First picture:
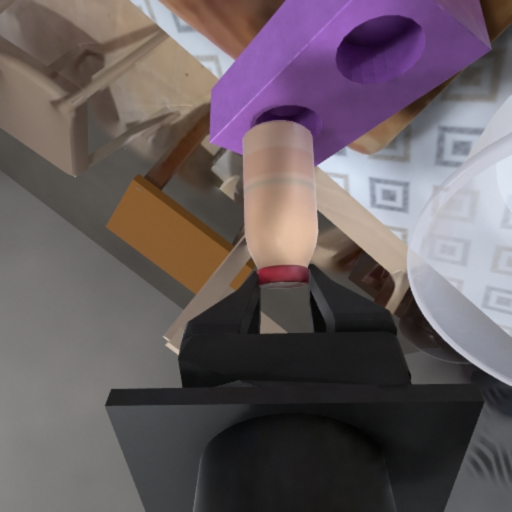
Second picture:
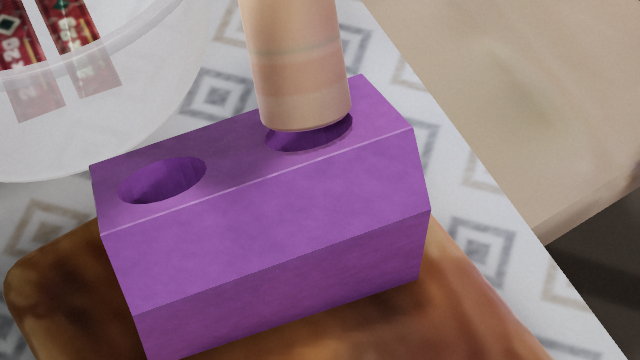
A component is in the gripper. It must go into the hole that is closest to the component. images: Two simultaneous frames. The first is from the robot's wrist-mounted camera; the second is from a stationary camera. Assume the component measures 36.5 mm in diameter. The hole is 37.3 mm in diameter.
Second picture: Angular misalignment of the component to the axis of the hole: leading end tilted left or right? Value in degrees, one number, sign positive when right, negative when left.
-5

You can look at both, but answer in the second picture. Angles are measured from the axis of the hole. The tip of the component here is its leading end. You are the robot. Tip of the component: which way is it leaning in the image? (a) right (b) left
b

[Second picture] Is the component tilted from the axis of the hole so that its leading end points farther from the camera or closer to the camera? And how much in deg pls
closer, 7°

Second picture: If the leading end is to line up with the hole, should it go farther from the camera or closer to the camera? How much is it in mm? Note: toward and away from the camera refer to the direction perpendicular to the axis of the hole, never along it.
farther, 8 mm

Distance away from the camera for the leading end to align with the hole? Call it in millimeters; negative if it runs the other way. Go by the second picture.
8
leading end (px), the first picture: (276,135)
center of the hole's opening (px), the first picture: (287,128)
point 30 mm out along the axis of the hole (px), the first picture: (289,176)
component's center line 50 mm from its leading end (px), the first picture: (280,226)
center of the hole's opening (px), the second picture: (308,129)
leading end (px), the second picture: (307,118)
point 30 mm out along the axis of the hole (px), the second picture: (290,63)
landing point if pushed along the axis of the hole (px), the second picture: (312,136)
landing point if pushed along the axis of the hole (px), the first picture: (276,122)

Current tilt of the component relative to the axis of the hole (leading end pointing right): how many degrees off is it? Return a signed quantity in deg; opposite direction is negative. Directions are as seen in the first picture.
-1
